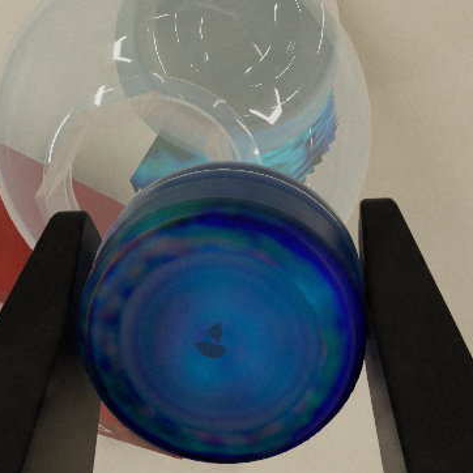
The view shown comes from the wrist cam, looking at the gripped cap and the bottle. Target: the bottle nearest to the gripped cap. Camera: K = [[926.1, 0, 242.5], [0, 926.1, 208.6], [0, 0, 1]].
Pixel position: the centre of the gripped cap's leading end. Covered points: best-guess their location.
(230, 286)
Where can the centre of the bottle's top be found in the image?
(137, 208)
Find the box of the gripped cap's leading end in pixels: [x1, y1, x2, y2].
[100, 159, 362, 401]
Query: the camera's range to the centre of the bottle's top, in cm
12.6 cm
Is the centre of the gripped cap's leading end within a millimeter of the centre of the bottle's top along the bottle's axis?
No
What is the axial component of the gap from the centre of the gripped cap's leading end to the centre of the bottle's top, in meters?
0.012 m
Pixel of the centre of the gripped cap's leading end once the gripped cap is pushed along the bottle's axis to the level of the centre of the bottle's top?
(237, 250)
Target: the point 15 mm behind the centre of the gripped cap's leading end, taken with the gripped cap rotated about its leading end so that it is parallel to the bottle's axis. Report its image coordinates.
(219, 341)
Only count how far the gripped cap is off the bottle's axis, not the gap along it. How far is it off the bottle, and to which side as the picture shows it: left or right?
15 mm to the right
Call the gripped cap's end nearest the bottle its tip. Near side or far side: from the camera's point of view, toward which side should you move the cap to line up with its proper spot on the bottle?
Near side
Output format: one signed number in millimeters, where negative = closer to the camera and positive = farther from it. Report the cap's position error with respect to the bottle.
1
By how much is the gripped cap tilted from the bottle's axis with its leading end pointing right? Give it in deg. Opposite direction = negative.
0
